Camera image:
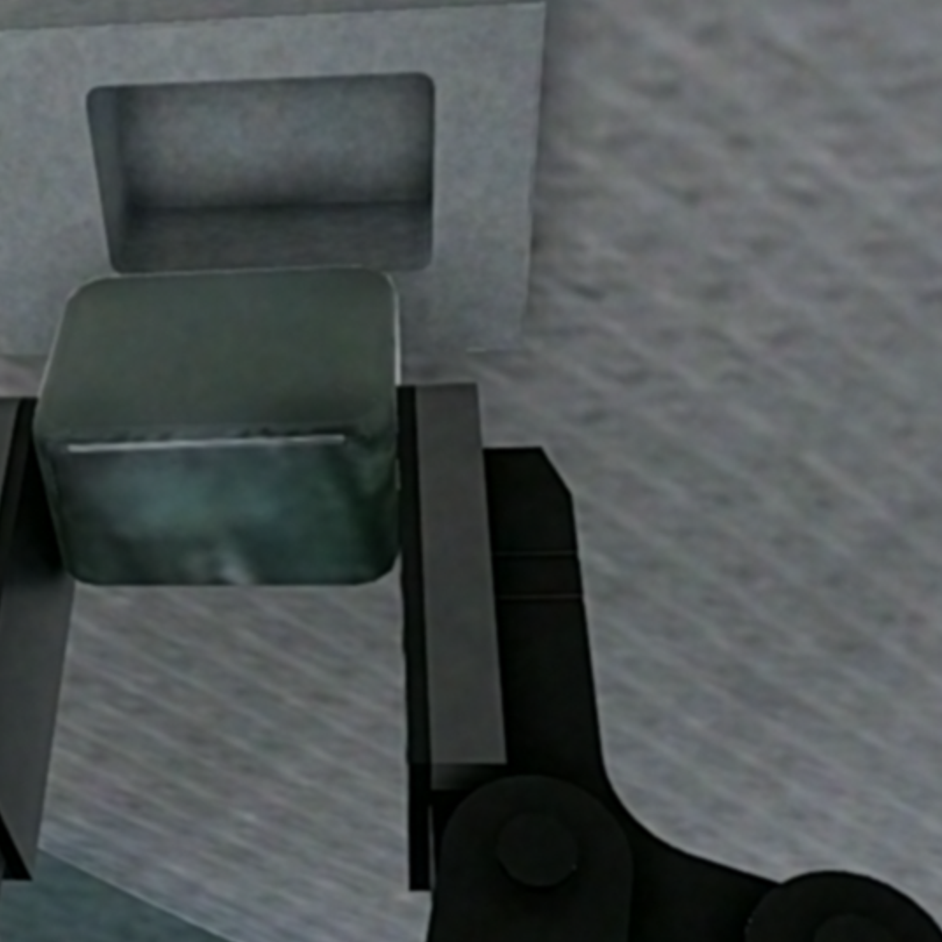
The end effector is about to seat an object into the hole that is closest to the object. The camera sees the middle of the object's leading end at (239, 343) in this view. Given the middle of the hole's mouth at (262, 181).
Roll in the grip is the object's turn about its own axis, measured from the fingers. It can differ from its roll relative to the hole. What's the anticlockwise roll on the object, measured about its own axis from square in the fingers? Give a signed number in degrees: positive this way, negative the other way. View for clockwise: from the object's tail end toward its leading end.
1
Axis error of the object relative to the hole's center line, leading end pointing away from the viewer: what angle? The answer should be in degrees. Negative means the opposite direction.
0
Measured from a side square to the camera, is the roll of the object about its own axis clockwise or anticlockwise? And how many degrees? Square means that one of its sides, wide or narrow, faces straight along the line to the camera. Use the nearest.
anticlockwise, 12°
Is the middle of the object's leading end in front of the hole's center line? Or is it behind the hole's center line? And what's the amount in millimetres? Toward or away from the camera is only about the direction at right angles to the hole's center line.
behind, 2 mm
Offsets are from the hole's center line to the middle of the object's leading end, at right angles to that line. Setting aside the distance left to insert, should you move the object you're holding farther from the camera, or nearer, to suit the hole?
Nearer
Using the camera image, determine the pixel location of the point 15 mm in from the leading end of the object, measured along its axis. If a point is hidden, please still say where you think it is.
(224, 441)
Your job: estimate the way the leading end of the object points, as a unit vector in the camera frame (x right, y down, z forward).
[0.14, -0.67, 0.73]
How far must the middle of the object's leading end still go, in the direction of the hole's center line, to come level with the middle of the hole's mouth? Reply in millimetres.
27 mm
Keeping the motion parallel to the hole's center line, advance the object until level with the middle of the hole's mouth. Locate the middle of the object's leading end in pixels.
(262, 198)
